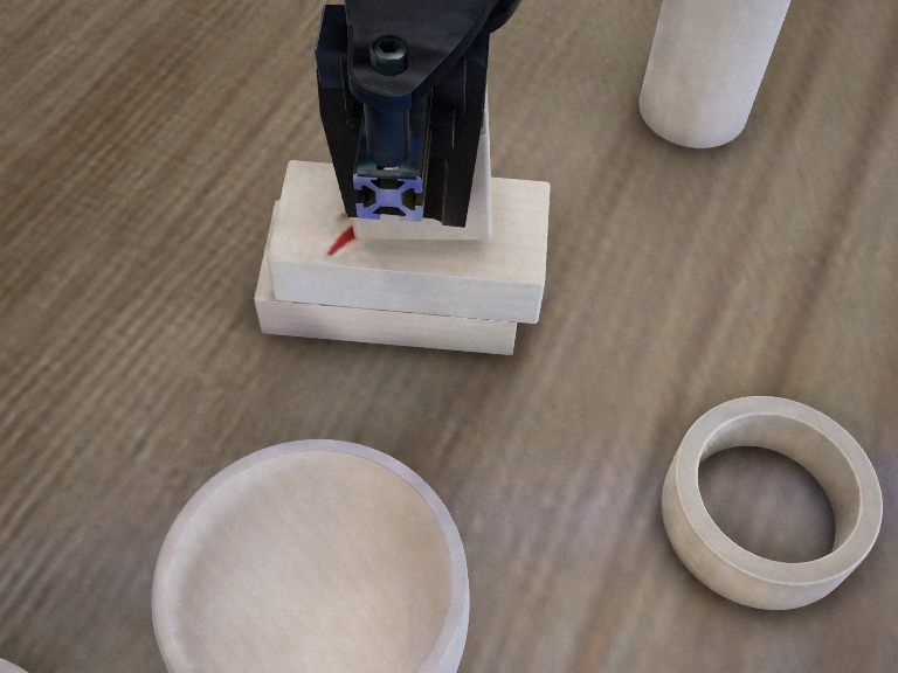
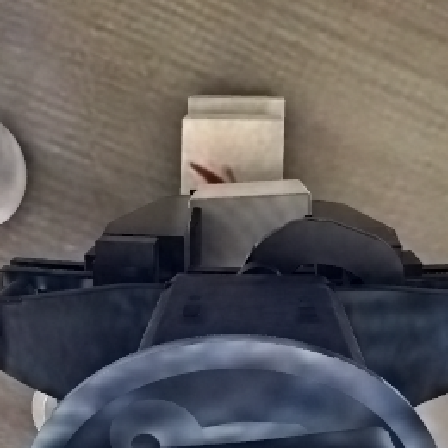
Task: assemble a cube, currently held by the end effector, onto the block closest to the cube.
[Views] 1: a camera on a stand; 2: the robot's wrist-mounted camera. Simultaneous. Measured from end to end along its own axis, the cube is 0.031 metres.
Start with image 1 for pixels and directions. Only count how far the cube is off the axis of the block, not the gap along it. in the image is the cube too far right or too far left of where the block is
too far right
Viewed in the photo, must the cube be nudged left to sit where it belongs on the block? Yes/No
Yes
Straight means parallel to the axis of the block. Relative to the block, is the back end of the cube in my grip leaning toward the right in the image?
No
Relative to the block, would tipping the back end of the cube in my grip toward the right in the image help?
Yes
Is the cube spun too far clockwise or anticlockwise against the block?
anticlockwise
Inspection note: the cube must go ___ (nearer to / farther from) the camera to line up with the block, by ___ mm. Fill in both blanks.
Nearer to, 5.2 mm
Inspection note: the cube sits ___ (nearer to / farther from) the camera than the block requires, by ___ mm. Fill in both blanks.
Farther from, 5.2 mm
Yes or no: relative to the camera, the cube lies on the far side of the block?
Yes
